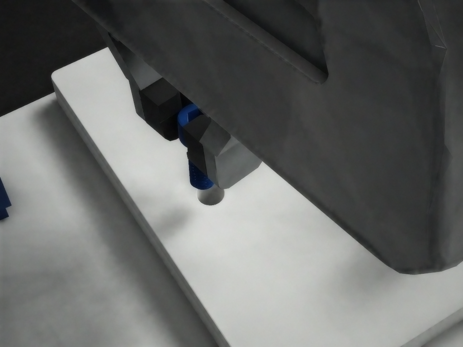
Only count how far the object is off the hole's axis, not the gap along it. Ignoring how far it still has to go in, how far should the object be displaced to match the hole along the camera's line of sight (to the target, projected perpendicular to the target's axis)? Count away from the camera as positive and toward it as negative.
+2 mm
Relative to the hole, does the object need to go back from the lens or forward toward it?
Back from the lens, 2 mm.
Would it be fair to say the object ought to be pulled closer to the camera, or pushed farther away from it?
pushed
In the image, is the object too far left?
Yes
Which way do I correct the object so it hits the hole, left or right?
right
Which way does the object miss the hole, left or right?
left
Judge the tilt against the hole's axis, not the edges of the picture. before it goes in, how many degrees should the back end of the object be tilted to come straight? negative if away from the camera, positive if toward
+9°
